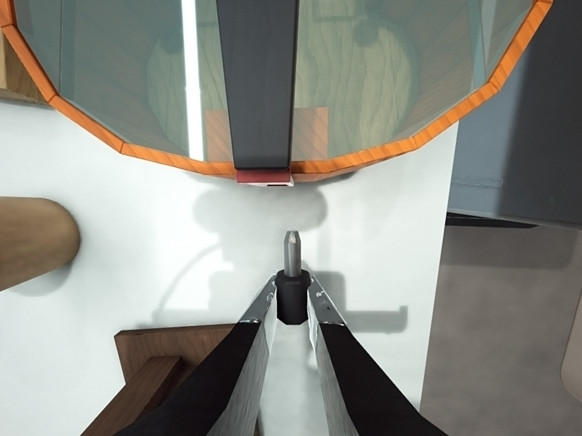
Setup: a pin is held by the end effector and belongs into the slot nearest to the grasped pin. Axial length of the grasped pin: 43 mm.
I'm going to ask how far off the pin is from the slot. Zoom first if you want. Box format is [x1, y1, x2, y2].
[220, 140, 360, 280]
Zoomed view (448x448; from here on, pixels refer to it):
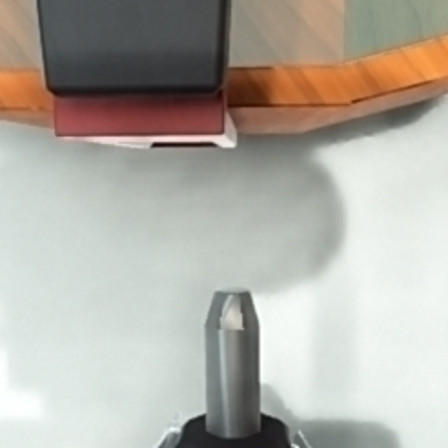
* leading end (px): (232, 289)
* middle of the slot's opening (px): (174, 144)
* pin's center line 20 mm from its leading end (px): (233, 420)
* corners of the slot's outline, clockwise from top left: (118, 142), (205, 140), (216, 145), (152, 146)
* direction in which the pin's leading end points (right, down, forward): [-0.01, -0.99, -0.12]
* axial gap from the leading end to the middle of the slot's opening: 21.1 mm
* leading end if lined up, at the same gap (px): (179, 293)
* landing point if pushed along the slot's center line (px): (229, 143)
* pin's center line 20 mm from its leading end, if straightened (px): (234, 418)
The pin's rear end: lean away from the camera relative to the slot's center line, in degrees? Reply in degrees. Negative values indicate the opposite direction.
-2
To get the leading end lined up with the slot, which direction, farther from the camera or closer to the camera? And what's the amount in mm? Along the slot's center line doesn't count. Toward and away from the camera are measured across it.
Can't tell exactly from this view: somewhere between 14.0 mm closer and 6.0 mm farther. I'd look again from closer, or from another side.
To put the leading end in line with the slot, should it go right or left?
left
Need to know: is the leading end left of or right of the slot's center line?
right
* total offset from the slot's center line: 7.9 mm
